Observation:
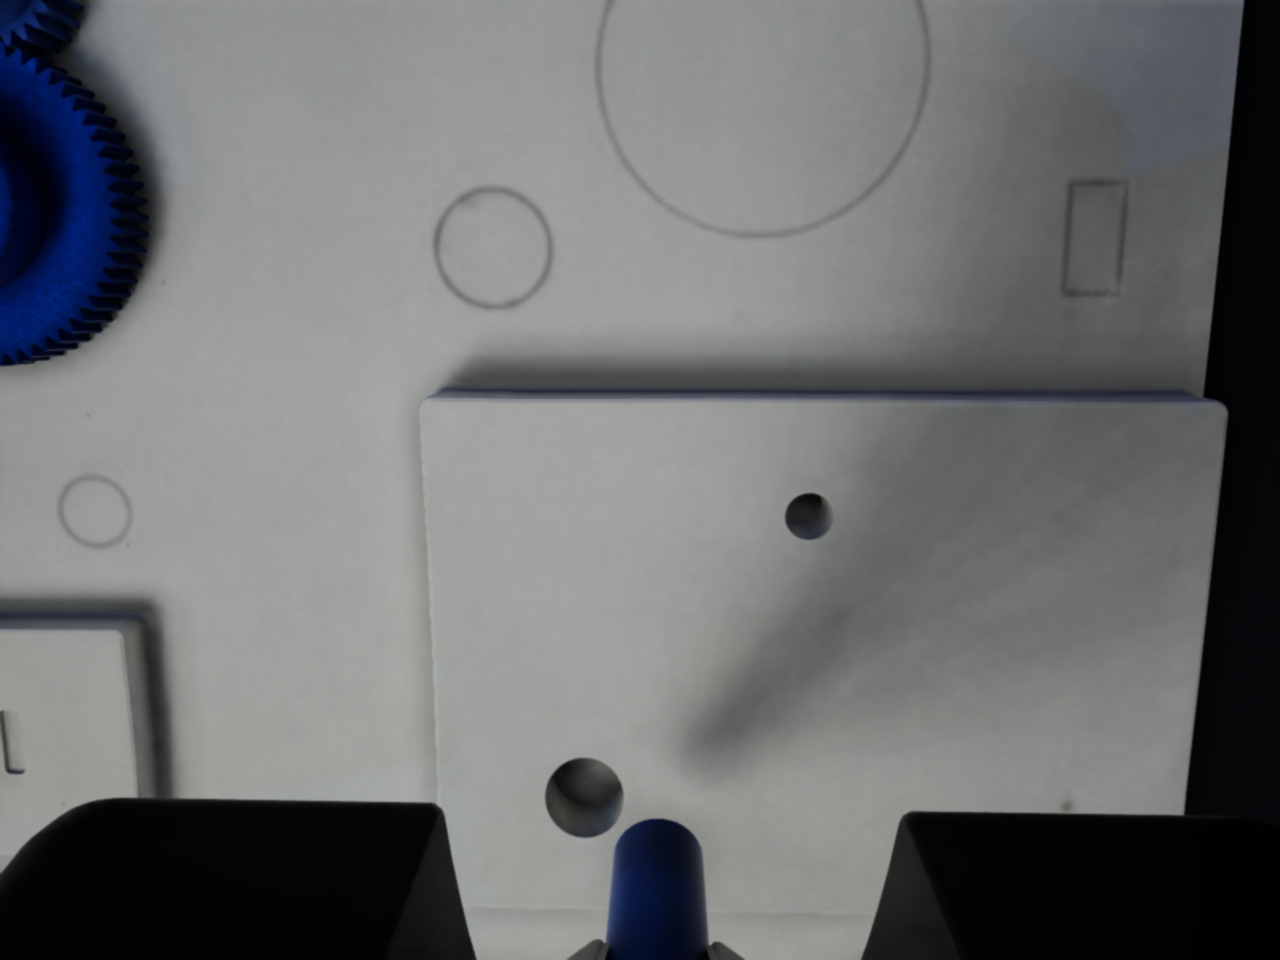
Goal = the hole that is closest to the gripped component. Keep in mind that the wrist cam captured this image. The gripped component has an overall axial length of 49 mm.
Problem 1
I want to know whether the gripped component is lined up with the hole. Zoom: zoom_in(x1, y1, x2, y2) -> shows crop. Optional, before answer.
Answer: zoom_in(430, 550, 840, 960)
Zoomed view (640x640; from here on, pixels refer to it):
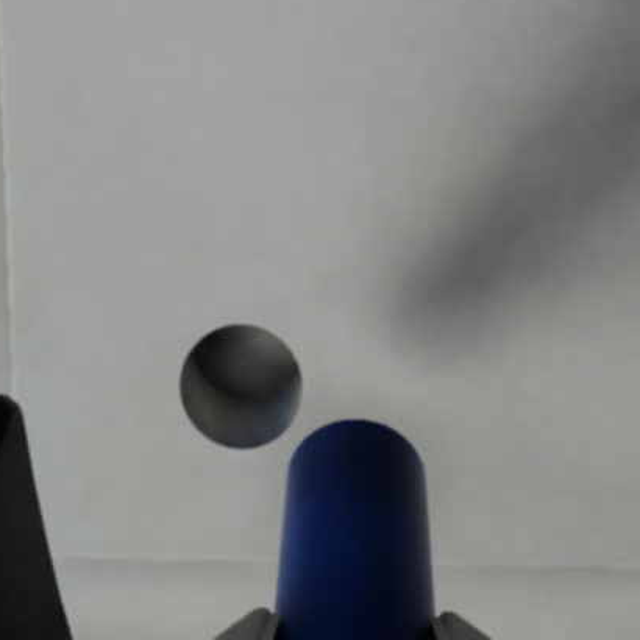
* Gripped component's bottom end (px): [356, 479]
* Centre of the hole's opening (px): [239, 387]
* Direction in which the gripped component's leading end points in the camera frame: [0.02, -0.16, 0.99]
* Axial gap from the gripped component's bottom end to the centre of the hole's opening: 21.1 mm
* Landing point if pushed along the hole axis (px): [358, 389]

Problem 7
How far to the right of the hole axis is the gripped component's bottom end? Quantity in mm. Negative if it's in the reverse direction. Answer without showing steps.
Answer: +15.3

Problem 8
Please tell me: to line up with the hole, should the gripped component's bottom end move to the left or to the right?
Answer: Left

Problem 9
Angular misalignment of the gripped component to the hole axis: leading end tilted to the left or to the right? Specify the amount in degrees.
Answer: 0.3° left
